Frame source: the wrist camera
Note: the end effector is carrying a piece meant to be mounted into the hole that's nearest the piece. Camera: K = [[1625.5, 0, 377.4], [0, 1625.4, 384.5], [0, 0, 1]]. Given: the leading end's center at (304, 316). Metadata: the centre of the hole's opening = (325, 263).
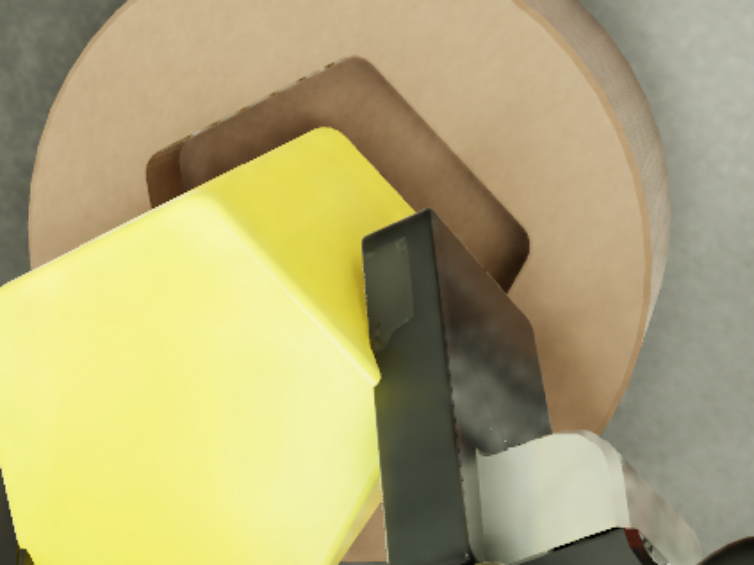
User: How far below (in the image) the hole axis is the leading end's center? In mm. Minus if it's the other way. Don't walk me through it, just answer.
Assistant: 3.9
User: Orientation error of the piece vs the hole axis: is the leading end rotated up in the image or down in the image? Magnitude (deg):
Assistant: 1 degree up
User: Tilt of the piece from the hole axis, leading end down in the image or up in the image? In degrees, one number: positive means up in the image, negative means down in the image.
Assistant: 1
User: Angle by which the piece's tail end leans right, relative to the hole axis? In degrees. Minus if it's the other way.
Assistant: -1
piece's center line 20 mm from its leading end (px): (245, 367)
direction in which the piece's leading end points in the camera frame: [0.25, -0.29, 0.92]
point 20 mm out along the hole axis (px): (273, 305)
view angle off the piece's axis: 23 degrees
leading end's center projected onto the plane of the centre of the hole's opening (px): (326, 296)
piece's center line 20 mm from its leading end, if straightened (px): (247, 365)
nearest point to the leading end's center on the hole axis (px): (302, 281)
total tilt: 1 degree
